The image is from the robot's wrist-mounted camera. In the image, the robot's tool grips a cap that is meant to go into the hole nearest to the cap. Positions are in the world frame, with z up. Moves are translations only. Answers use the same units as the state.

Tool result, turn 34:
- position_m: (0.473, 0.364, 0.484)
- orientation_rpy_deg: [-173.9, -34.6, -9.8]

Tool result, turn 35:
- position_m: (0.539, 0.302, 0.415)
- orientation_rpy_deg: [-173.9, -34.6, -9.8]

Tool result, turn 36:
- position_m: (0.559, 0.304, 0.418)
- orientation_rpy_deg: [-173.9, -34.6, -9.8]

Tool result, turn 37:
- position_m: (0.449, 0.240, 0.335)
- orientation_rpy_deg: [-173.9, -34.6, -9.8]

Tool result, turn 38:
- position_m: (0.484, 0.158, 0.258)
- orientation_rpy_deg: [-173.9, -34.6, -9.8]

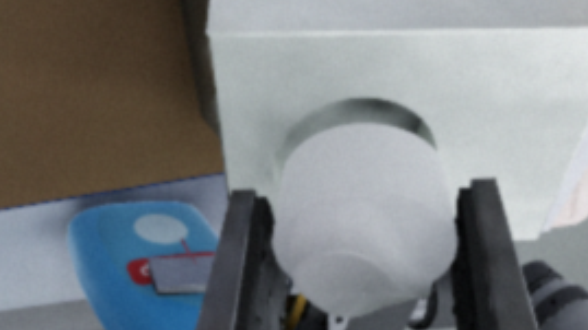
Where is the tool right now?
(0.484, 0.158, 0.258)

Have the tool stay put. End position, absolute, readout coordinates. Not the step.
(0.484, 0.158, 0.258)

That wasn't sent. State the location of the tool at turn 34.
(0.473, 0.364, 0.484)
